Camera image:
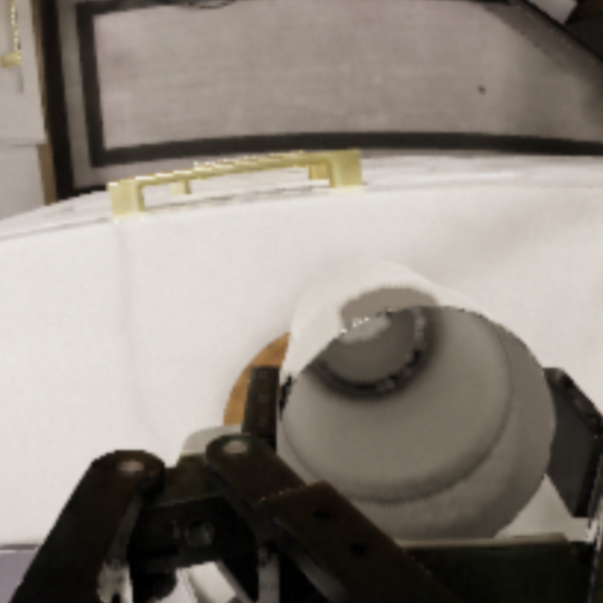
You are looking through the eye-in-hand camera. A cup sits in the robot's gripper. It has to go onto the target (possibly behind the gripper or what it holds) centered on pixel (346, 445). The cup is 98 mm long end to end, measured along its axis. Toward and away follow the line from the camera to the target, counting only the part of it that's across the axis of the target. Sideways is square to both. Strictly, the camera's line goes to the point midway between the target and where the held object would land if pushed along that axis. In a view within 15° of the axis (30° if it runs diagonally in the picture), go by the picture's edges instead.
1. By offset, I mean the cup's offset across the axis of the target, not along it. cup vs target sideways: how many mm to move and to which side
22 mm, left

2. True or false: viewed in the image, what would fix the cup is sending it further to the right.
False

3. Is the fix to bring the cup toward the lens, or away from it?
Away from the lens, 43 mm.

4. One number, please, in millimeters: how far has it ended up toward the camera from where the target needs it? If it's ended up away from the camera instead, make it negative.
+43 mm

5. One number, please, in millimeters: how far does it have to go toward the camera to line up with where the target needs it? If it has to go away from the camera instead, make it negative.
-43 mm
